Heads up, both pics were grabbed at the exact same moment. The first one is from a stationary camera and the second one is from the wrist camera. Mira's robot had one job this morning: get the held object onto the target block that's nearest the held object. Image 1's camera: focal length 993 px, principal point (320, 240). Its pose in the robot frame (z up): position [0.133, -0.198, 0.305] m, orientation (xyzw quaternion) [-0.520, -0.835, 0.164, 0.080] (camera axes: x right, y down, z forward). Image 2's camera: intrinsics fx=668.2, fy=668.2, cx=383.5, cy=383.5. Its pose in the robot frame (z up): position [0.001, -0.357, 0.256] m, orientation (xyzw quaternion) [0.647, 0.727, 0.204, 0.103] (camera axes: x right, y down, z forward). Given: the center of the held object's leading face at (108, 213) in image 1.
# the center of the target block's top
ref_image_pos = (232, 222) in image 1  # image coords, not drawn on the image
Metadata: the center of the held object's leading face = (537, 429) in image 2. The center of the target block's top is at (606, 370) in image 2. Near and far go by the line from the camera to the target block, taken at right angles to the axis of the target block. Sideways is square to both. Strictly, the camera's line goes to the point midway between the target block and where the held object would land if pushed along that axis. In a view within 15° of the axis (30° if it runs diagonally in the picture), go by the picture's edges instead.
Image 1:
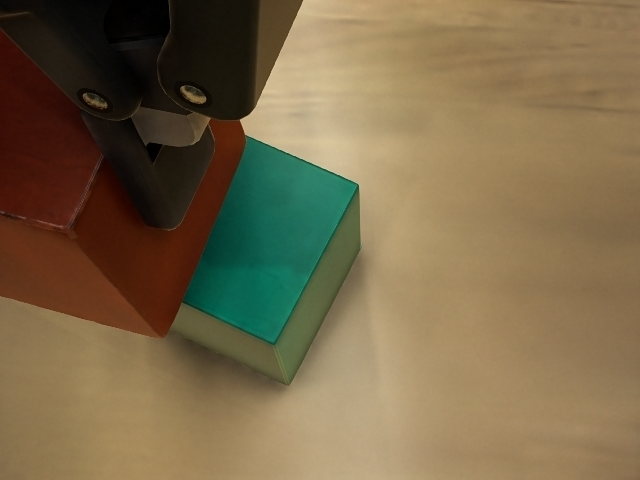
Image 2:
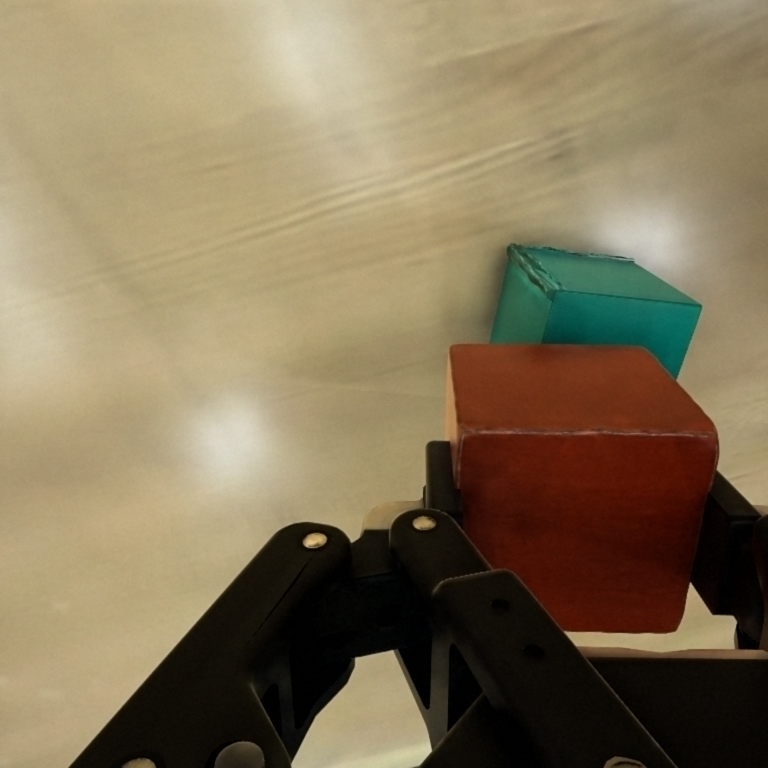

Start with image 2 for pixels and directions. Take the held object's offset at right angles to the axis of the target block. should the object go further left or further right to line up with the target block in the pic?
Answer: further right

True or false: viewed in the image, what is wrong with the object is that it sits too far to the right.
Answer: False

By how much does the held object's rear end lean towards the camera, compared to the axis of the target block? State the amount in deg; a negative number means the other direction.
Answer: +7.7

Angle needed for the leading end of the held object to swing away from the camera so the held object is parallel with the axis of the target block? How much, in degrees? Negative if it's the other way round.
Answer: -7.7

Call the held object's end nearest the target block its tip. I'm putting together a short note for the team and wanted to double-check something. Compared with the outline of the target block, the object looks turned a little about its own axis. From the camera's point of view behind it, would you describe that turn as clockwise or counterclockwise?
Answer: Counterclockwise

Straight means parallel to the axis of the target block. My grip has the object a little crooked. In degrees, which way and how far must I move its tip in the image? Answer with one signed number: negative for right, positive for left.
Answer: 5.3°

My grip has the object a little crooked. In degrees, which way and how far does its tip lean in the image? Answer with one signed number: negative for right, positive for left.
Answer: -5.3°

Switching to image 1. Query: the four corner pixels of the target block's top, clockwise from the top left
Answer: (193, 109), (361, 183), (275, 347), (100, 263)

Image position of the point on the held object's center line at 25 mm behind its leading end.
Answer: (63, 156)

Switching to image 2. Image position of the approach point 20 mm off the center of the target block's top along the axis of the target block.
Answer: (638, 401)

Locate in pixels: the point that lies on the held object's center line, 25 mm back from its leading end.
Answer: (554, 476)

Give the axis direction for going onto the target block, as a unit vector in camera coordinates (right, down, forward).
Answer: [-0.11, -0.43, 0.90]

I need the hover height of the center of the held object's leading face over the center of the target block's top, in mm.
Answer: 13

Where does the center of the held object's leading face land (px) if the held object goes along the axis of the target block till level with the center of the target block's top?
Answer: (522, 407)

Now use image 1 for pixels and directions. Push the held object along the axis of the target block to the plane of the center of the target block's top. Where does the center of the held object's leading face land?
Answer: (121, 234)
